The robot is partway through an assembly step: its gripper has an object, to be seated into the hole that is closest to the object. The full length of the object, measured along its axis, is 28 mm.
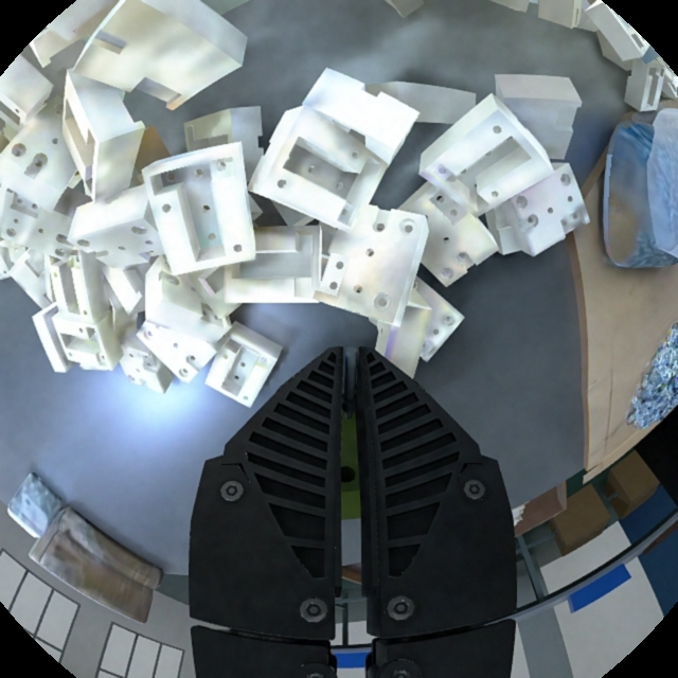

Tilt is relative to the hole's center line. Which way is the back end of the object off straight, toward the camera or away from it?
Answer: Toward the camera, by 6°.
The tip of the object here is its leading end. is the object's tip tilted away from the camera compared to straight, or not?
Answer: yes
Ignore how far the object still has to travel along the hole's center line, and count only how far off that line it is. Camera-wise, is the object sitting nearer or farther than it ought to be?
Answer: farther
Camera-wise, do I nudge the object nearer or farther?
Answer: nearer
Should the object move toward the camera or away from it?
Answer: toward
